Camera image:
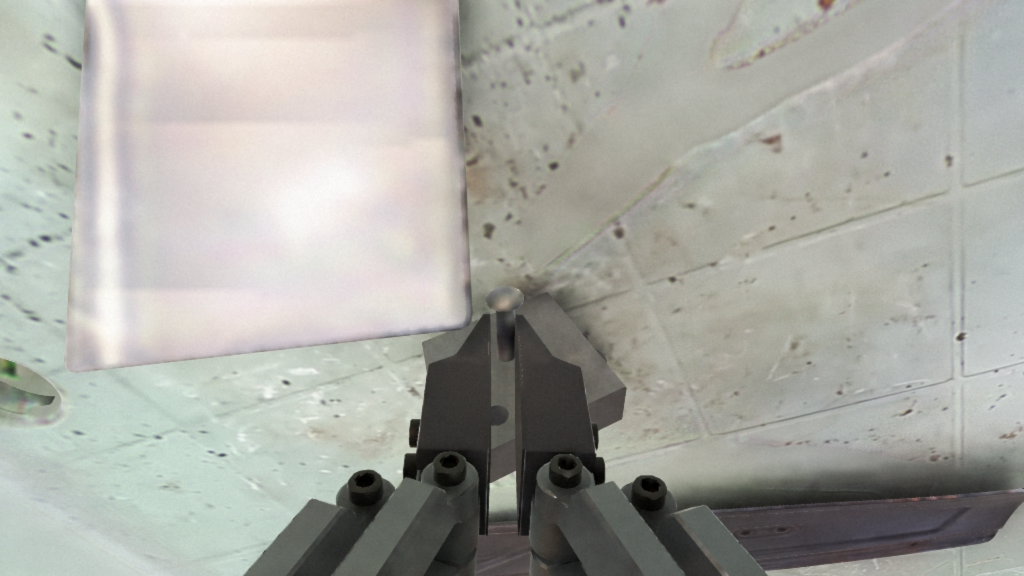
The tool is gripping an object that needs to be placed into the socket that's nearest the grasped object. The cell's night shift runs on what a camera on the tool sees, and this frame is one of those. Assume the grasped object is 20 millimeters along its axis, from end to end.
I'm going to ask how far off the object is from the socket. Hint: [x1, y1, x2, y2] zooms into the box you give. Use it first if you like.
[420, 240, 620, 440]
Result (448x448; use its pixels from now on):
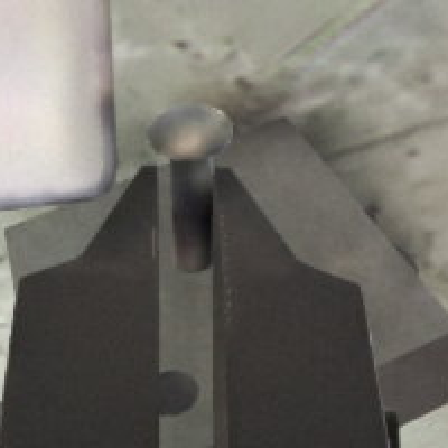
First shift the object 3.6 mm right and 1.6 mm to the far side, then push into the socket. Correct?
Not yet. That move goes the wrong way. Swing the object's back end 9 degrees to the near side, pivoting on its leading end. Move the object 3.6 mm left and 1.6 mm to the far side. Then guide it straight in.
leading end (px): (194, 260)
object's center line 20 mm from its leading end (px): (190, 117)
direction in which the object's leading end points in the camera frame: [0.02, 0.81, 0.58]
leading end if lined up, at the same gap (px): (162, 251)
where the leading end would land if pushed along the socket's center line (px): (200, 402)
